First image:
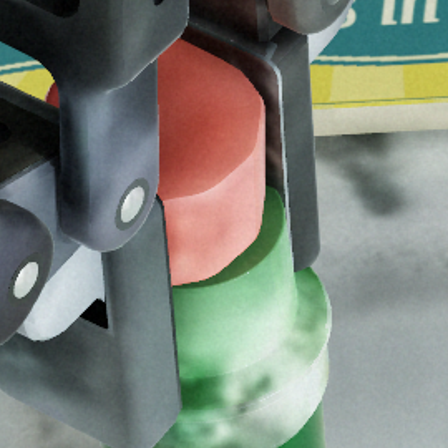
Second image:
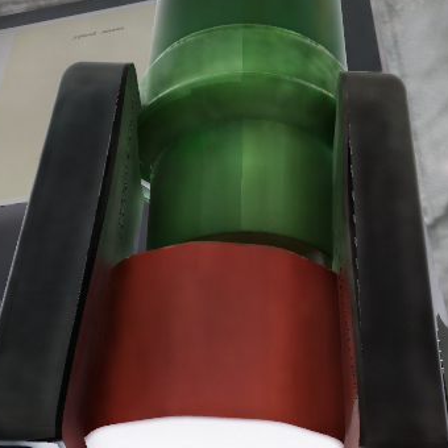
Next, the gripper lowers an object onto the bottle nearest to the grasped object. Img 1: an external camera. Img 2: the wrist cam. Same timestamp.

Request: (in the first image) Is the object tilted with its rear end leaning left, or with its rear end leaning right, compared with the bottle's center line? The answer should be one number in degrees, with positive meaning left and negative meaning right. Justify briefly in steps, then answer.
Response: Leading end at [153, 204]
10 mm back along its center line: [153, 143]
If it were straight, that would be at [146, 138]
The difference has a component of 6.1 px right
At about 9.54 px/mm, that's 6.1 / 9.54 = 0.6 mm
Its rear end leans asin(0.6 / 10) = 3° that way, so its leading end points left
Answer: -3

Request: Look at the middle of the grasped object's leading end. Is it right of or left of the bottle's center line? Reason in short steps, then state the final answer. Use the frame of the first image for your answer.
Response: Leading end at [153, 204], bottle at [189, 220]
Gap along the axis ≈ 2.4 mm
Pushed straight on, it lands at [155, 220]
Its miss has a component of 33.5 px left
Scale that way ≈ 9.4 px/mm
Offset = 33.5 / 9.4 = 3.6 mm
Answer: Left

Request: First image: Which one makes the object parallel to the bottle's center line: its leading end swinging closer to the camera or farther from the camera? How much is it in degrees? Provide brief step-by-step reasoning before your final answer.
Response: If it were straight, the object would be seen about 44° from end-on
It's seen about 40° from end-on
Its rear end leans 44 - 40 = 4° closer to the camera, so its leading end points farther from the camera
Answer: Closer, 4 degrees

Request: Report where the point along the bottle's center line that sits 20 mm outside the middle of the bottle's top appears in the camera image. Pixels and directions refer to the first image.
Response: [175, 86]

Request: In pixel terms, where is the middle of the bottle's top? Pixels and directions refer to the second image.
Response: [244, 287]

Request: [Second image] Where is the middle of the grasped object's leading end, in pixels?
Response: [224, 294]

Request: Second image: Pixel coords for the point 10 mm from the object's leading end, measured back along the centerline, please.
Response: [218, 403]

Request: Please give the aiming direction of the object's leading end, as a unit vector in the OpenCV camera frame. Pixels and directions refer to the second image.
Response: [0.01, -0.76, 0.65]

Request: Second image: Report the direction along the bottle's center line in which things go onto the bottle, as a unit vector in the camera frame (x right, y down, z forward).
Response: [-0.01, -0.70, 0.72]

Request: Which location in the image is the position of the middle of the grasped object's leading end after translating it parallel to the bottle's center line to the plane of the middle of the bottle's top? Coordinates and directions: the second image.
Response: [225, 271]
